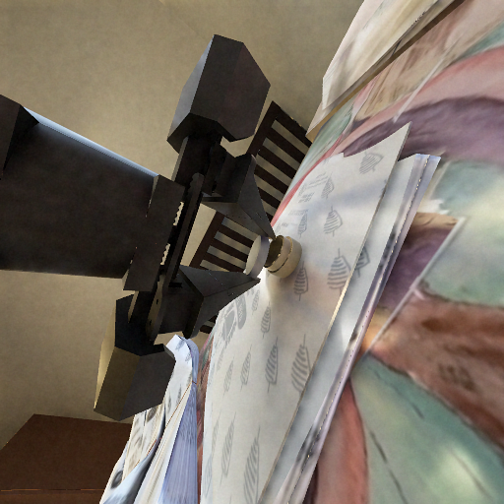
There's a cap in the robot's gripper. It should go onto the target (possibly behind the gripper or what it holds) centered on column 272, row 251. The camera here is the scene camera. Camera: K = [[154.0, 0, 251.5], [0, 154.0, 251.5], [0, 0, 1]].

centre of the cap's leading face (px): (260, 257)
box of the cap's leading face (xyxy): [253, 237, 269, 277]
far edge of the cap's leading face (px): (257, 254)
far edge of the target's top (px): (266, 248)
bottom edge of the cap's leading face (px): (253, 277)
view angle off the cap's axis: 76°
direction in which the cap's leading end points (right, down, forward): [0.93, 0.32, 0.18]
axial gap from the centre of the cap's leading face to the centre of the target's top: 6 mm

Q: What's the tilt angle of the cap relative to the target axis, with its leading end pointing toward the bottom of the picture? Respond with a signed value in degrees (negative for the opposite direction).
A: -8

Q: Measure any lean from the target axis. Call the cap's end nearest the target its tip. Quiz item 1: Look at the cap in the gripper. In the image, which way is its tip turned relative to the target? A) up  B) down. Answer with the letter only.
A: A

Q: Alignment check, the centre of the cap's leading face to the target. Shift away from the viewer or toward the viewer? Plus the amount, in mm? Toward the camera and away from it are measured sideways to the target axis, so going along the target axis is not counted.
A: Can't tell exactly from this view: probably between 9 mm toward and 1 mm away. I'd look again from closer, or from another side.

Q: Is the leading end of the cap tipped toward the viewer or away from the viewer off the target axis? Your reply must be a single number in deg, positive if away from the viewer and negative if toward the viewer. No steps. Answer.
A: -6

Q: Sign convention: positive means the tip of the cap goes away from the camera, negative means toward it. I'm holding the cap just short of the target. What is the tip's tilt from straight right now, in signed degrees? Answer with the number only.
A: -6
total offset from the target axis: 11 mm
